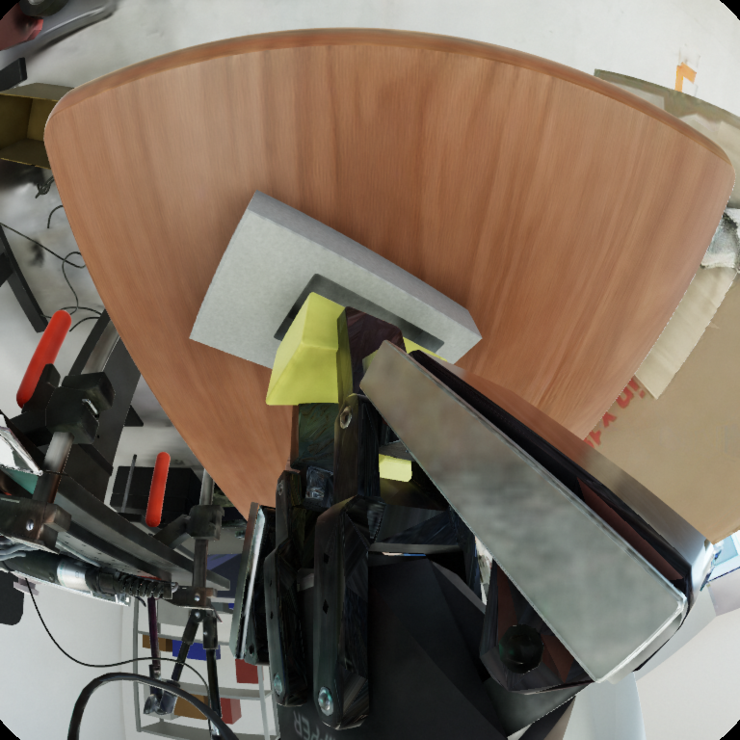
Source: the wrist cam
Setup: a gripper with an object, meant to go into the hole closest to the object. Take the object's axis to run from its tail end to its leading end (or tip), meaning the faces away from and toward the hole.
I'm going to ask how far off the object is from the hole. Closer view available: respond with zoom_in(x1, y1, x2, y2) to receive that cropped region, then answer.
zoom_in(210, 210, 570, 570)
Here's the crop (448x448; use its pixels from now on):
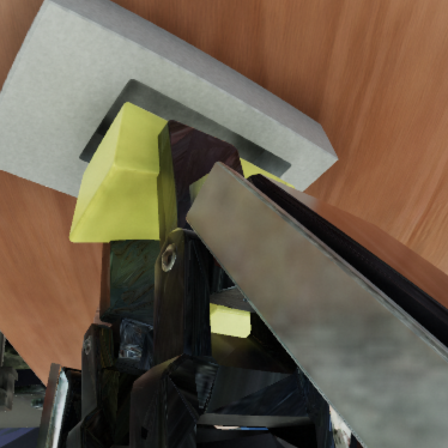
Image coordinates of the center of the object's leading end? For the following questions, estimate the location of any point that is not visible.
(192, 177)
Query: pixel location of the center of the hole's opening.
(191, 159)
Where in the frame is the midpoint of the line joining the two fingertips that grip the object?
(165, 179)
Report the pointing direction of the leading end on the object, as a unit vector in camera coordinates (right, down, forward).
[-0.04, -0.70, 0.71]
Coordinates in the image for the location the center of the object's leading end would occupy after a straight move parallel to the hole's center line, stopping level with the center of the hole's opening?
(189, 158)
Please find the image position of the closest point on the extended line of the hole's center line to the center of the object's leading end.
(194, 179)
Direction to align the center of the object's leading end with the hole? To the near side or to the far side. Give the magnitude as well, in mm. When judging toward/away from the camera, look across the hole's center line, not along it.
0.8 mm to the far side
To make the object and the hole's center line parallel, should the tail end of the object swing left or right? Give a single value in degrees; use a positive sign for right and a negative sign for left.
5
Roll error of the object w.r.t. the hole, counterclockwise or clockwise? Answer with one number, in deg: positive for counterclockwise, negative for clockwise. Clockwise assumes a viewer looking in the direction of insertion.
3
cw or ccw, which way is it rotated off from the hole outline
ccw
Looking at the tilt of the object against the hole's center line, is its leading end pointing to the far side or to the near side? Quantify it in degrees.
3 degrees to the far side
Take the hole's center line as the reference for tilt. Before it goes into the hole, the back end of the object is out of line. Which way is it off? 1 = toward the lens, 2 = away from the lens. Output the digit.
1
